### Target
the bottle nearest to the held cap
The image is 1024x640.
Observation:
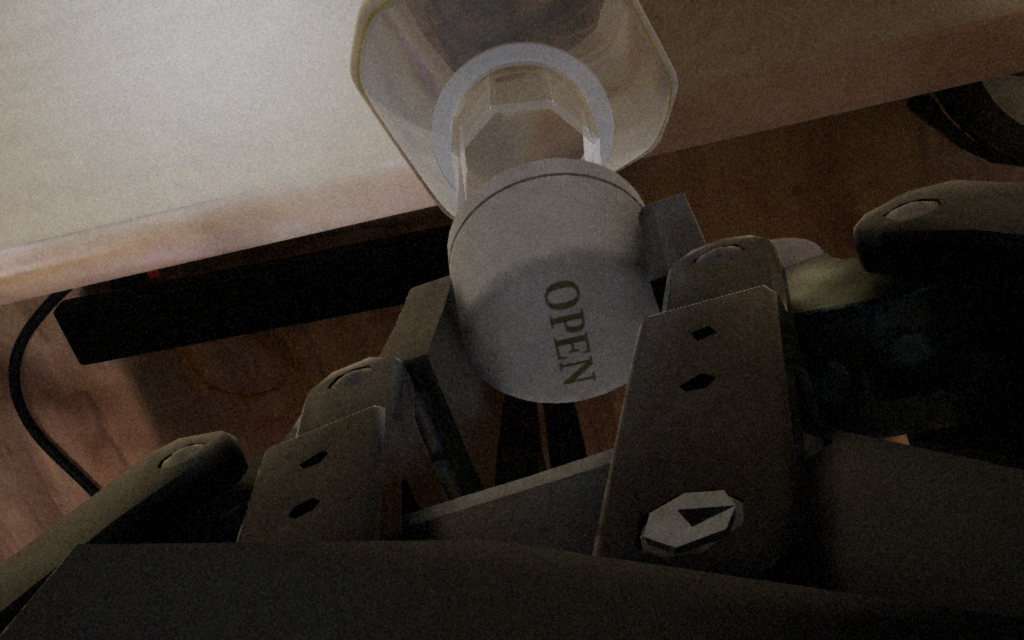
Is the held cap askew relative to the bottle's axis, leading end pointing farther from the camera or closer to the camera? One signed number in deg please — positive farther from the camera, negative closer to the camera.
-13.5
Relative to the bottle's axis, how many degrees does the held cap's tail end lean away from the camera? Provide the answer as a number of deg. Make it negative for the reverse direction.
+13.5
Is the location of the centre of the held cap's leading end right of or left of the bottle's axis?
right
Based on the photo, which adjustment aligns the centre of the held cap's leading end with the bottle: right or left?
left
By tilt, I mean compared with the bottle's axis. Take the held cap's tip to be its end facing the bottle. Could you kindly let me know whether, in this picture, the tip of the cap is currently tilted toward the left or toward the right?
The tip is tilted toward the left.
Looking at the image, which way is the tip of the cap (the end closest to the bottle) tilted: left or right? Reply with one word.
left
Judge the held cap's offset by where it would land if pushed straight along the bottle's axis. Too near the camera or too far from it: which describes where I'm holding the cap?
Too far from it.
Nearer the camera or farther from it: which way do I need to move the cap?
Nearer the camera.
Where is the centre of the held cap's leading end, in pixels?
(548, 242)
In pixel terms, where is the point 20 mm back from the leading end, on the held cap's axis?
(568, 330)
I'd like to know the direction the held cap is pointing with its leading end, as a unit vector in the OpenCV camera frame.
[-0.11, -0.67, 0.74]
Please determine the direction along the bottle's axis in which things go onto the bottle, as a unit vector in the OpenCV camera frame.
[-0.03, -0.49, 0.87]
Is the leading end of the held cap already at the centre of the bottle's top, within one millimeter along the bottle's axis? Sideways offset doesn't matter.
no
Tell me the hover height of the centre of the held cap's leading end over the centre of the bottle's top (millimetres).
15.5 mm
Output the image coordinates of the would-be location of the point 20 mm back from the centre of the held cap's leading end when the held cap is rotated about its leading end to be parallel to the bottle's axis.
(557, 304)
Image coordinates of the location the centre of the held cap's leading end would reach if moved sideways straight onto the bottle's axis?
(531, 211)
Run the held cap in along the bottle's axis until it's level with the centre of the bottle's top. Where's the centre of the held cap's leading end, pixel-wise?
(542, 202)
